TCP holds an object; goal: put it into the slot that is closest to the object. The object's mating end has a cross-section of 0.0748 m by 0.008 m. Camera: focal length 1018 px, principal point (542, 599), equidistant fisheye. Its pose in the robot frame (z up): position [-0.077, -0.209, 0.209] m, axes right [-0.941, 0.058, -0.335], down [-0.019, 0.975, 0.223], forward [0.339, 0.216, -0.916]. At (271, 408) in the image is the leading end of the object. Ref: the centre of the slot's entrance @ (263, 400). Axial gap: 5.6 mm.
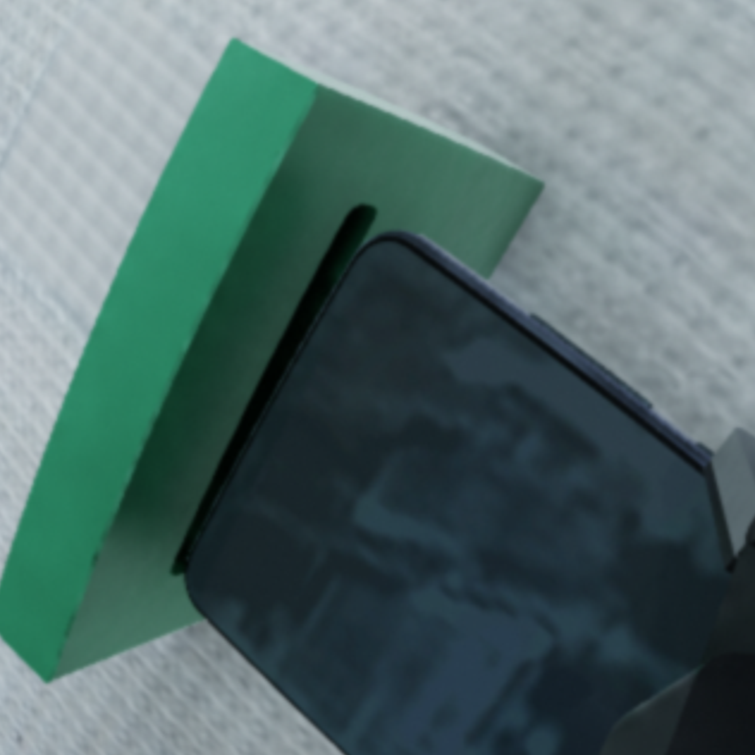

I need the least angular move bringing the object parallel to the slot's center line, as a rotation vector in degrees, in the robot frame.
[-2, -2, 2]

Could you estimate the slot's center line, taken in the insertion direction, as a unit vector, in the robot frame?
[0.80, -0.60, 0.00]

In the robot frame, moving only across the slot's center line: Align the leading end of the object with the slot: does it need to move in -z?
Yes

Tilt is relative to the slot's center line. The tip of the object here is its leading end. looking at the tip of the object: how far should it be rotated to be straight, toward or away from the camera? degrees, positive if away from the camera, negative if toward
-2°

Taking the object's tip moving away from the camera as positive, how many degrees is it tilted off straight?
2°

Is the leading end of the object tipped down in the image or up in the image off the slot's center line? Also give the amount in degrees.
3 deg up

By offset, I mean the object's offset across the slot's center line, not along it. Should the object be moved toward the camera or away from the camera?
away from the camera

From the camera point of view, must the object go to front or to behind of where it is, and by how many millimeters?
To behind, 7.0 mm
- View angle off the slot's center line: 63 deg
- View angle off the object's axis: 61 deg
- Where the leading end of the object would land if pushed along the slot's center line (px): (247, 390)
